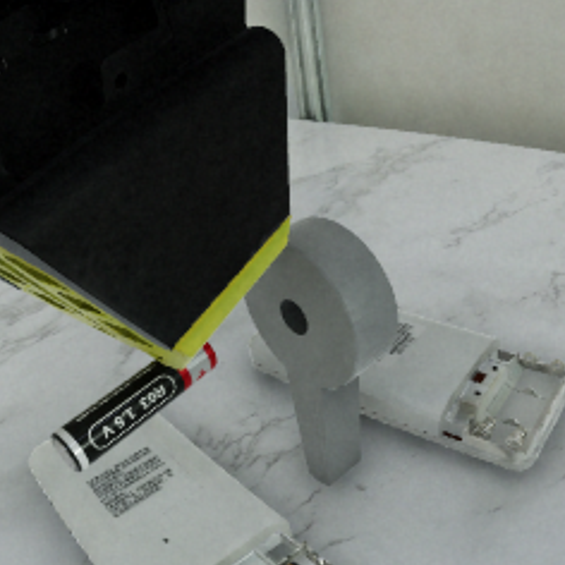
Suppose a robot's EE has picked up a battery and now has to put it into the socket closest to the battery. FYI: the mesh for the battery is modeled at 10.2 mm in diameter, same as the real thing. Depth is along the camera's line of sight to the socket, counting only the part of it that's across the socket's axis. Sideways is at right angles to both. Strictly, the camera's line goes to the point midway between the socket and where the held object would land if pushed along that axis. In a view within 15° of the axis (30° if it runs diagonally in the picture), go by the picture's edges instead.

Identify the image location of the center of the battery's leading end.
(206, 348)
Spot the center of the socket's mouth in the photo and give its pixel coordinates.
(293, 317)
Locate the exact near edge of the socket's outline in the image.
(303, 312)
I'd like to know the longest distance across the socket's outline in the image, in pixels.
40 px
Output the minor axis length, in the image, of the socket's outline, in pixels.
21 px
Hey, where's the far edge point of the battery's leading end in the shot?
(198, 353)
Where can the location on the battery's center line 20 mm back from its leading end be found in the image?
(146, 392)
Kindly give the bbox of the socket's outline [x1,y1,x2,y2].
[280, 299, 307, 335]
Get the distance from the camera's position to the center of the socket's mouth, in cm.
16.0 cm
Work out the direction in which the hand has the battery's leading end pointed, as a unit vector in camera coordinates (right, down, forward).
[0.58, -0.40, 0.71]
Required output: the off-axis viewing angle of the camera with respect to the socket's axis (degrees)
59.1°
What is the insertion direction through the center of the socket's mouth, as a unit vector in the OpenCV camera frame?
[0.71, -0.36, 0.61]
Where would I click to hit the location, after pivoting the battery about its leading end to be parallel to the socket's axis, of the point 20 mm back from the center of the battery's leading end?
(138, 387)
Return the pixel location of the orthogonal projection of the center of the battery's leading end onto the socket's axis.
(211, 367)
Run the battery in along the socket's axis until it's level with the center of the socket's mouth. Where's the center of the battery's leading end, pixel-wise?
(290, 298)
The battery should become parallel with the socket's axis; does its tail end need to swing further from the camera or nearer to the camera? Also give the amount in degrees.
Further, 7.9°
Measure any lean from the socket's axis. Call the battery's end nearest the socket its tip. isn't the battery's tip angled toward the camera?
no
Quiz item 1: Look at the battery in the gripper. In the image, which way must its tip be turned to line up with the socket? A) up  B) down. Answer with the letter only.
B
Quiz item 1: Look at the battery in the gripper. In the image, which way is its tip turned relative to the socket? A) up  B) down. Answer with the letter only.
A
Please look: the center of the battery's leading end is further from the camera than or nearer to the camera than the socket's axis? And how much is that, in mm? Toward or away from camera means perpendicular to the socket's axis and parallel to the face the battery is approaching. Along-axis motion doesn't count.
Nearer, 3.6 mm
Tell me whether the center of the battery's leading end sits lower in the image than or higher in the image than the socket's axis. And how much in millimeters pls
Higher, 4.8 mm
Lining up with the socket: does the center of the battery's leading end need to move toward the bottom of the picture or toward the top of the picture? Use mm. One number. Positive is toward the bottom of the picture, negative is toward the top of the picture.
+4.8
